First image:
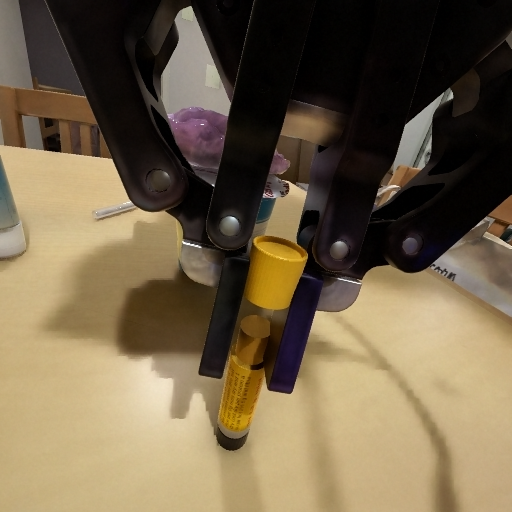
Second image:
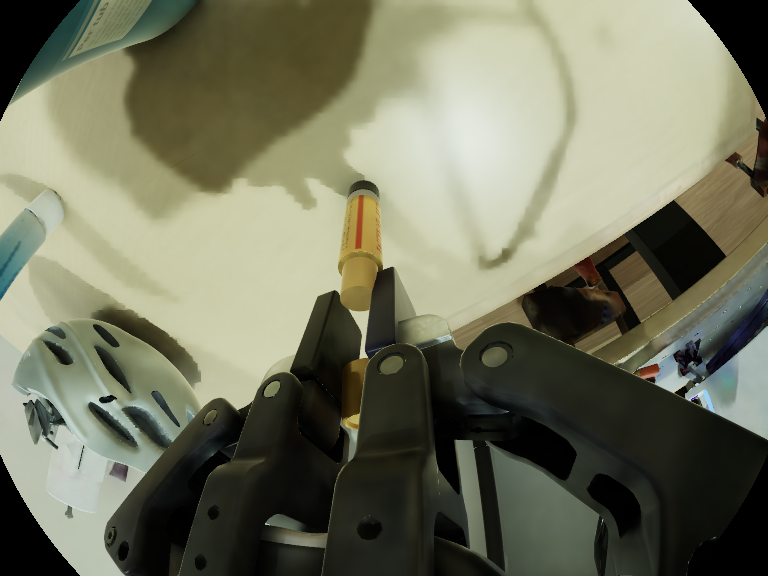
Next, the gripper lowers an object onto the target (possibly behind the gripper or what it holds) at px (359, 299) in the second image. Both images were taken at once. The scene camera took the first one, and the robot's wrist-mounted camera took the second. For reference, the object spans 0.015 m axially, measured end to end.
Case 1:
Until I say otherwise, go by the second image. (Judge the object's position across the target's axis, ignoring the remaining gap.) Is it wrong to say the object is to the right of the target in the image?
No
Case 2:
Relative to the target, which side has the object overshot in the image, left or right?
Right
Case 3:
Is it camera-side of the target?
No.
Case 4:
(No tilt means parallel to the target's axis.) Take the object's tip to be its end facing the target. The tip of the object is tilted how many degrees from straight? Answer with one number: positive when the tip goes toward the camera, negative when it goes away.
-4°
